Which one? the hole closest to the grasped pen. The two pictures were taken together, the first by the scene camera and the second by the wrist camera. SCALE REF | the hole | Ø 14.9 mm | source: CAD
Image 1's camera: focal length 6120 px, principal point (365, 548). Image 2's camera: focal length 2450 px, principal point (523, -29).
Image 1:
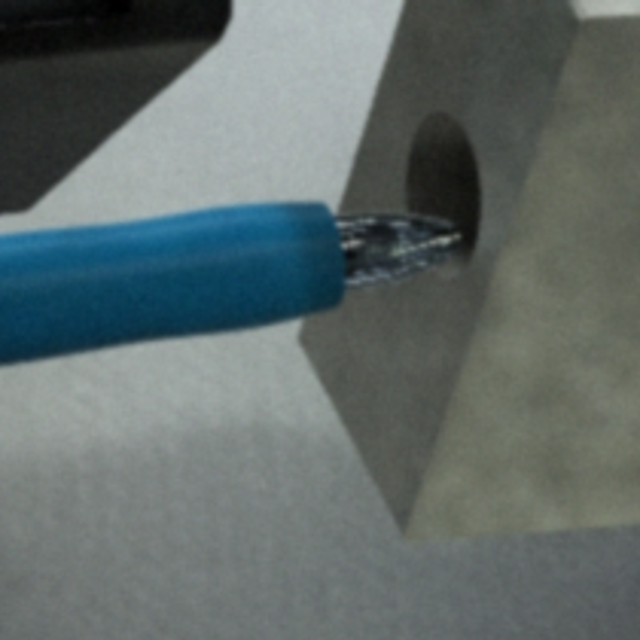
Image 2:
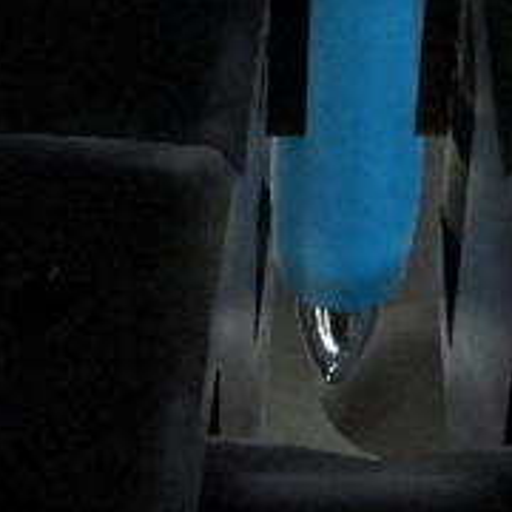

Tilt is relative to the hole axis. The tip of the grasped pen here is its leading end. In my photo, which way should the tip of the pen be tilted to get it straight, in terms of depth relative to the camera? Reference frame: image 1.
Away from the camera

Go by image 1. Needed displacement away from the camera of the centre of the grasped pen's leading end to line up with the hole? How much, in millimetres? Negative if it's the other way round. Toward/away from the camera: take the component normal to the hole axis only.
4.7

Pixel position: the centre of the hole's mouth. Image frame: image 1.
(443, 195)

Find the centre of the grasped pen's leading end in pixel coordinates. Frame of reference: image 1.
(453, 238)

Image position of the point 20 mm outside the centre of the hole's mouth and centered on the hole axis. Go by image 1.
(240, 207)

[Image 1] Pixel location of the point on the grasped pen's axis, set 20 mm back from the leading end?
(244, 267)

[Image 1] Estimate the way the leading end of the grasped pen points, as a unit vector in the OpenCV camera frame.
[0.93, -0.14, 0.35]

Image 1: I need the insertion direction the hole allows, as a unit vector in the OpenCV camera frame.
[0.90, -0.08, 0.43]

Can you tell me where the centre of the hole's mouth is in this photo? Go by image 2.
(411, 381)

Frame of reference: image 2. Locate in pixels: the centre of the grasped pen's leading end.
(335, 370)

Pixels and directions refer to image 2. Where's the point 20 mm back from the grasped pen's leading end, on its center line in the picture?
(344, 193)

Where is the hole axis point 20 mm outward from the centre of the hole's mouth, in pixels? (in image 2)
(420, 228)

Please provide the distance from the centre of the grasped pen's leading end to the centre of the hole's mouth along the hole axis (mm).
1.5

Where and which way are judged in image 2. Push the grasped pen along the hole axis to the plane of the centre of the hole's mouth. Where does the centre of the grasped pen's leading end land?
(335, 381)

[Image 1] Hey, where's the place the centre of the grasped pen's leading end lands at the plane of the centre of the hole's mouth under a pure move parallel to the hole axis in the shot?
(469, 237)
